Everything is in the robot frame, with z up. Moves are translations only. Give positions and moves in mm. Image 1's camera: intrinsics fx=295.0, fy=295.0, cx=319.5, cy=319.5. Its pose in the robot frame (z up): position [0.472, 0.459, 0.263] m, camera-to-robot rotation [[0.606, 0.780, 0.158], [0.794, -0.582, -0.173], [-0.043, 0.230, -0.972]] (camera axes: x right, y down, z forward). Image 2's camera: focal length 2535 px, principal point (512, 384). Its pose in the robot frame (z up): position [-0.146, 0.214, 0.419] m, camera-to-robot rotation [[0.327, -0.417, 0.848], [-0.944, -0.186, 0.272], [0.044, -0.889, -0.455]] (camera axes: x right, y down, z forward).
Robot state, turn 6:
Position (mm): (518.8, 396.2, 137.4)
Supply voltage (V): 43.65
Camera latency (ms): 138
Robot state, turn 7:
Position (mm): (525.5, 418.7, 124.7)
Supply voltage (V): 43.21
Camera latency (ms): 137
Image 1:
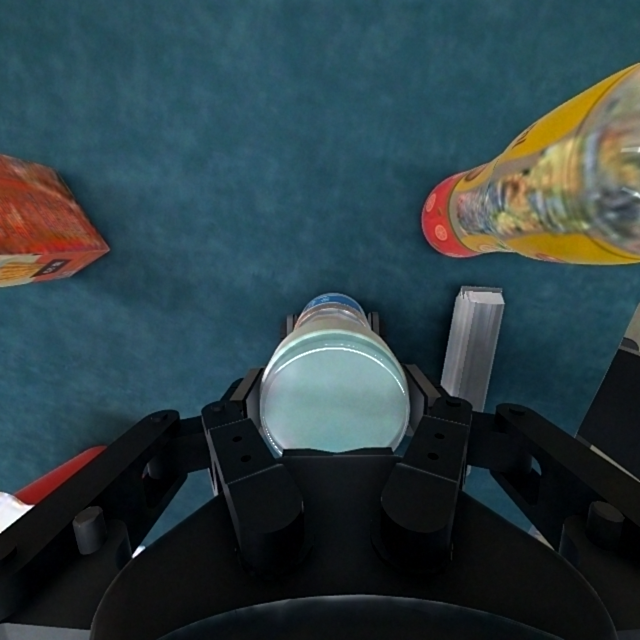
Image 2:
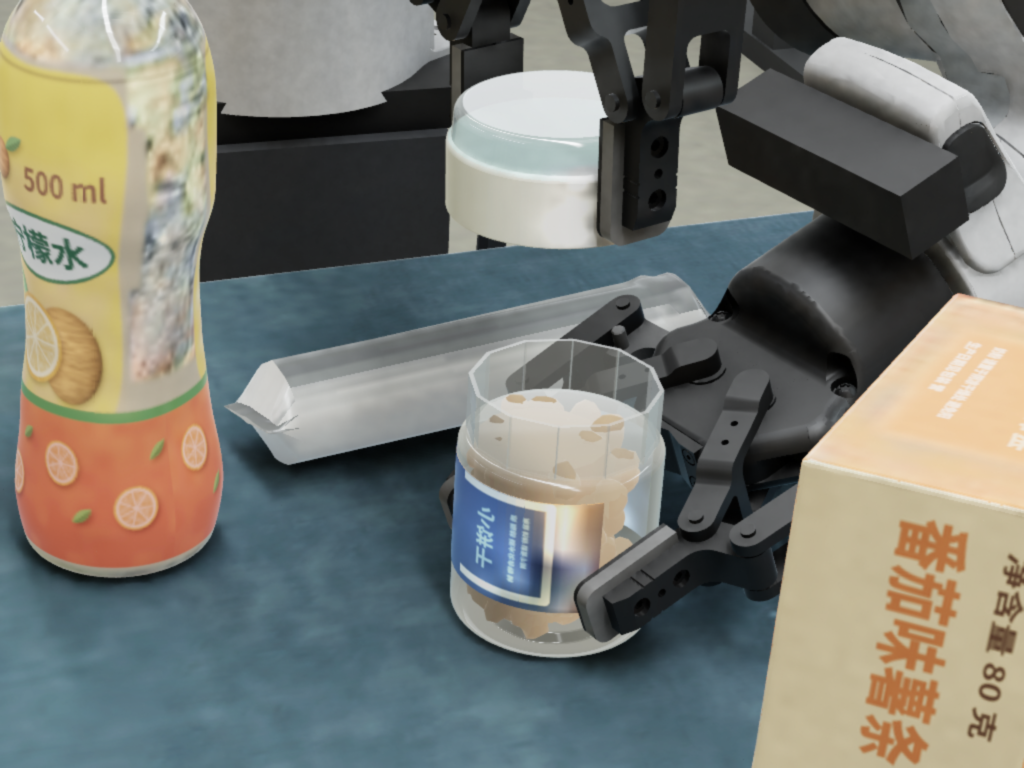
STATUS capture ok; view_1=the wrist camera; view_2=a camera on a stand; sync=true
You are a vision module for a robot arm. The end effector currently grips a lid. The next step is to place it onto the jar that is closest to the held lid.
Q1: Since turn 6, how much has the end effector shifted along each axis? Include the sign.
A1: (6.7, 22.5, -12.7)

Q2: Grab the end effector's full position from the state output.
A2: (525.5, 418.7, 124.7)

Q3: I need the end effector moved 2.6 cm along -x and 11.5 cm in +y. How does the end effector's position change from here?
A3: (-26.0, 115.0, 0.0)

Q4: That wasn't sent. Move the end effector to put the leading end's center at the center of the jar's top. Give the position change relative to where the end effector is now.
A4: (4.8, -4.2, -60.6)
